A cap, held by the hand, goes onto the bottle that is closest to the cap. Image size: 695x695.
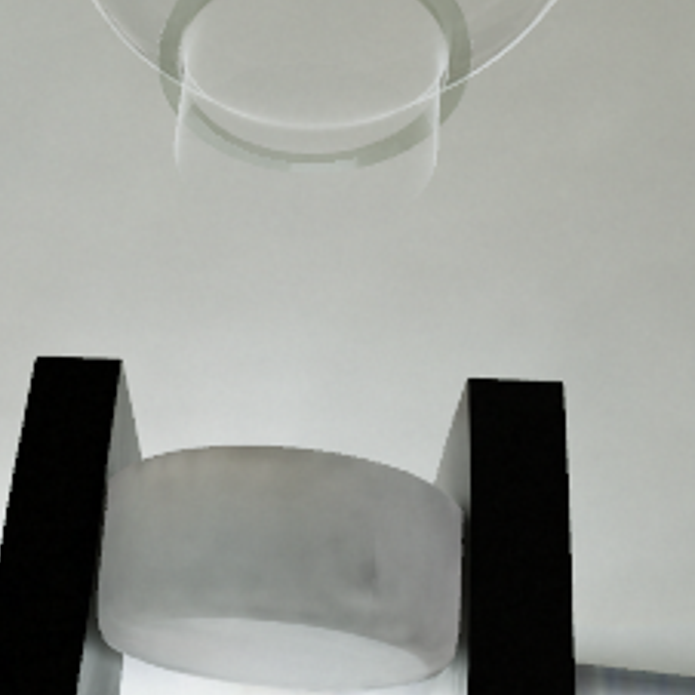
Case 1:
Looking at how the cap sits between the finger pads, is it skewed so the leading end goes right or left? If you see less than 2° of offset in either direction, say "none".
none

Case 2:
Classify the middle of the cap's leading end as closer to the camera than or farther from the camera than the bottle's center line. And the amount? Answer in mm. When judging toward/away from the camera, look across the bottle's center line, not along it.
5.7 mm farther

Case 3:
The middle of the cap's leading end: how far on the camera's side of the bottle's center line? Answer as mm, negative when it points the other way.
-5.7

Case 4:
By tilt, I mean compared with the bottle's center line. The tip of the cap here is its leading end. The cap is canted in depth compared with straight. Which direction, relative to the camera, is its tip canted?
Toward the camera

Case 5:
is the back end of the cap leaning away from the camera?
yes

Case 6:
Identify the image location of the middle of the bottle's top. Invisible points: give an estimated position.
[302, 158]

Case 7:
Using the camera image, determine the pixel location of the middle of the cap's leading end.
[278, 511]

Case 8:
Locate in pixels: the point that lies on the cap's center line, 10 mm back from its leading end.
[269, 635]

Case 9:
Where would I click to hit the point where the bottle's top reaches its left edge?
[172, 152]

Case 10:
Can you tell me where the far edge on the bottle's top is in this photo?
[295, 239]

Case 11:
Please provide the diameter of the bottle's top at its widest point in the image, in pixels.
263

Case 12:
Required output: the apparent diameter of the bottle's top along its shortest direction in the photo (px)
175

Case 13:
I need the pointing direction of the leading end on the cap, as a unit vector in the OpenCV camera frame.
[0.13, -0.92, 0.36]

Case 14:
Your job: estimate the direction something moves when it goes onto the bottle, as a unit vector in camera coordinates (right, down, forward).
[0.15, -0.88, 0.44]

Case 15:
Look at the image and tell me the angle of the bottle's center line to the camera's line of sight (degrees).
49

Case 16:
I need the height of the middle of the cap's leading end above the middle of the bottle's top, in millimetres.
31.0

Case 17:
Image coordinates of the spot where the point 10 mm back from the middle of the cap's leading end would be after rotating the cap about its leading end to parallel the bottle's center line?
[268, 631]

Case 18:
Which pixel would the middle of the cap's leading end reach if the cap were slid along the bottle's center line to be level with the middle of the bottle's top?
[305, 201]
